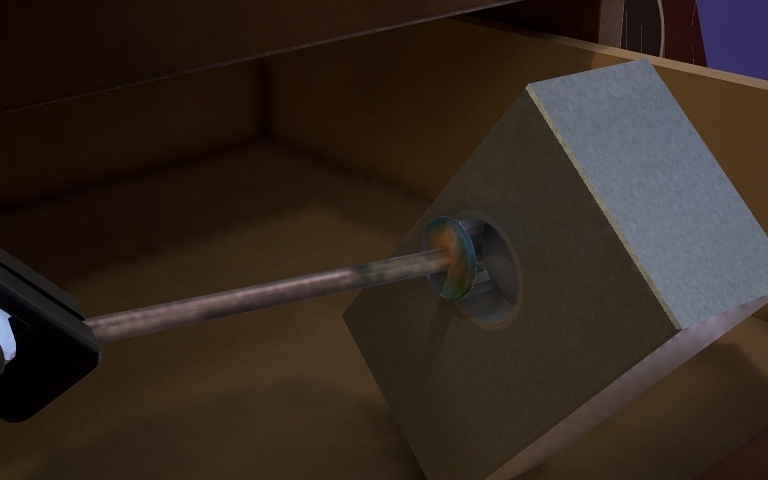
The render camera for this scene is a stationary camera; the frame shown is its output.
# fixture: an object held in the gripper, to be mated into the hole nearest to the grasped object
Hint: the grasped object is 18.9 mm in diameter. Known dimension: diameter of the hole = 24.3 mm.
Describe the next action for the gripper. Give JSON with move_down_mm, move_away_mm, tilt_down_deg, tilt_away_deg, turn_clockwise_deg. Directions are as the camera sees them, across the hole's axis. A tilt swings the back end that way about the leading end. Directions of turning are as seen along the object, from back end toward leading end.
{"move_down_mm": 4.6, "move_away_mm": -3.9, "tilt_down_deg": 5, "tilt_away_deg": -2, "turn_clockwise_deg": 0}

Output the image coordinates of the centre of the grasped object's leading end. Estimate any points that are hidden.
(451, 257)

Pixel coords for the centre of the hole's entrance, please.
(480, 270)

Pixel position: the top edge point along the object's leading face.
(441, 216)

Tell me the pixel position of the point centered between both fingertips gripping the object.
(48, 365)

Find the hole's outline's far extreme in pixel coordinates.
(448, 280)

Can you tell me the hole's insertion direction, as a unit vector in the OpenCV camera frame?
[0.80, -0.23, 0.56]

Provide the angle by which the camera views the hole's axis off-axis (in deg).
52.1°

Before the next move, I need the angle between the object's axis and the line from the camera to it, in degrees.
55.2°

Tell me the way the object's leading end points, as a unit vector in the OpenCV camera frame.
[0.84, -0.16, 0.53]

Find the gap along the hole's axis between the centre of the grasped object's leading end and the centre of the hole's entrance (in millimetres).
3 mm

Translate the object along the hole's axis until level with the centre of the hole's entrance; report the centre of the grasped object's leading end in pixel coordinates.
(463, 254)
